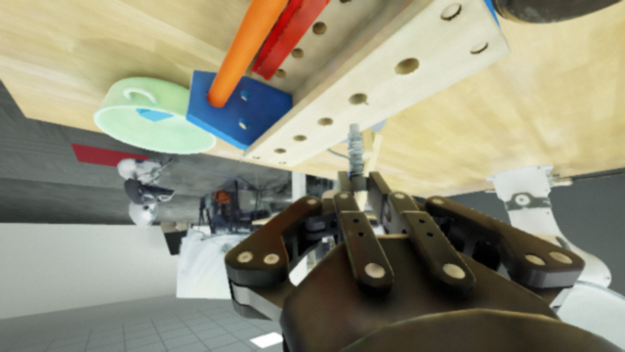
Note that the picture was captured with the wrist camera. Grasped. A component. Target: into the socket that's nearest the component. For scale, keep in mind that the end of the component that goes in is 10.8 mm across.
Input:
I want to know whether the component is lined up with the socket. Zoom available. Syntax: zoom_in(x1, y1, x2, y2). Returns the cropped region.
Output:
zoom_in(260, 80, 390, 210)
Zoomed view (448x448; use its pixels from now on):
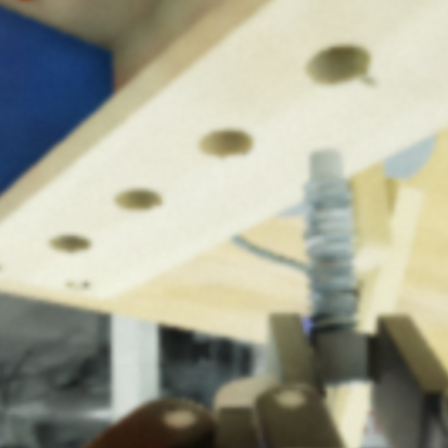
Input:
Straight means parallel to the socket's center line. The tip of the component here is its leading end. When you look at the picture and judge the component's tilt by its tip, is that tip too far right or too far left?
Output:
The tip is too far right.
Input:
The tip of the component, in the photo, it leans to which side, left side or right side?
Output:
right
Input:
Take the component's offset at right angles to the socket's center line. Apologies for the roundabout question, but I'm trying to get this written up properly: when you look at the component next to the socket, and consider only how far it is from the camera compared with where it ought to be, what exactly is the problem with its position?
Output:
It's too far from the camera
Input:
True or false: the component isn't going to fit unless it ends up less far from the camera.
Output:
True
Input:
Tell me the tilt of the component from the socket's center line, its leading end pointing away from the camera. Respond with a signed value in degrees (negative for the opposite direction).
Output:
-9
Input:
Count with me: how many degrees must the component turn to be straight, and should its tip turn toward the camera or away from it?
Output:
9 degrees, away from the camera.
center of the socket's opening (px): (338,66)
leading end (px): (325,153)
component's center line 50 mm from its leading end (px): (336,379)
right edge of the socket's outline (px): (372,60)
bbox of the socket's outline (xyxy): [306, 45, 371, 85]
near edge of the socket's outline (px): (337,46)
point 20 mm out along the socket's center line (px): (347,146)
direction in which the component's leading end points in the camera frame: [-0.03, -0.99, 0.12]
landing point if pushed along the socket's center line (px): (318,81)
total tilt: 9°
